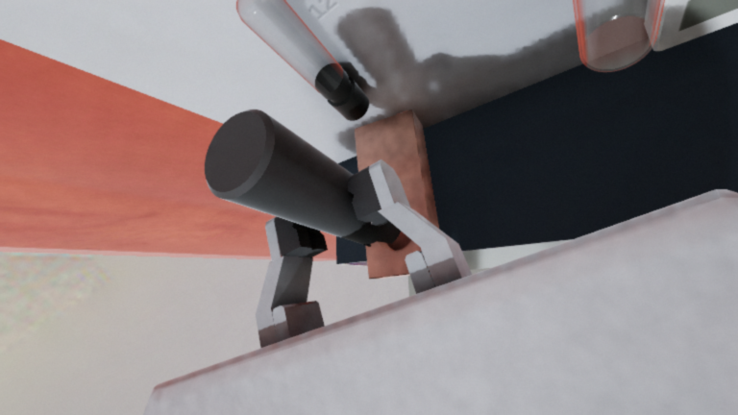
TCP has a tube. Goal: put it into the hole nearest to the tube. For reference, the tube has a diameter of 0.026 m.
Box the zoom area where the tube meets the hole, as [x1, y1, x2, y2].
[270, 110, 530, 370]
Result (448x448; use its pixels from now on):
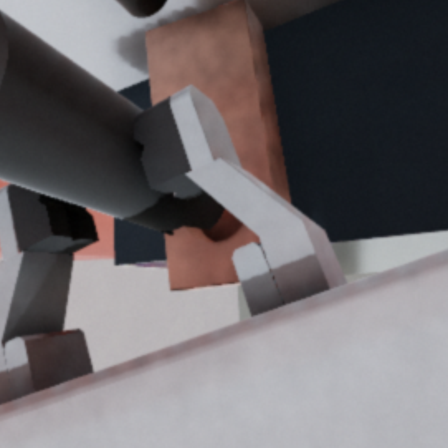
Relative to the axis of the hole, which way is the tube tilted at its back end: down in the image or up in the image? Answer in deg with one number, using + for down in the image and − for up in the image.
-3
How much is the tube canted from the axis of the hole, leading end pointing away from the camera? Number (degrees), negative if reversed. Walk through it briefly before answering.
If it were straight, the tube would be seen about 25° from end-on
It's seen about 29° from end-on
Its back end leans 29 - 25 = 4° farther from the camera, so its leading end points closer to the camera
=> -4
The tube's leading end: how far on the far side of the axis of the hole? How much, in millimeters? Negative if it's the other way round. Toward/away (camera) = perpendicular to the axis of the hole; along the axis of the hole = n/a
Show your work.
Leading end at [187, 194], hole at [212, 204]
Gap along the axis ≈ 41.7 mm
Pushed straight in, it lands at [232, 211]
Its miss has a component of 20.8 px closer to the camera
Scale that way ≈ 2.51 px/mm
Offset = 20.8 / 2.51 = 8.3 mm
=> -8.3
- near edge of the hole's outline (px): [246, 216]
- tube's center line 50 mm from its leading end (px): [90, 145]
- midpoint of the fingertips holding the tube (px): [100, 141]
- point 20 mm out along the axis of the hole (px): [192, 197]
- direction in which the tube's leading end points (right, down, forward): [0.46, 0.26, 0.85]
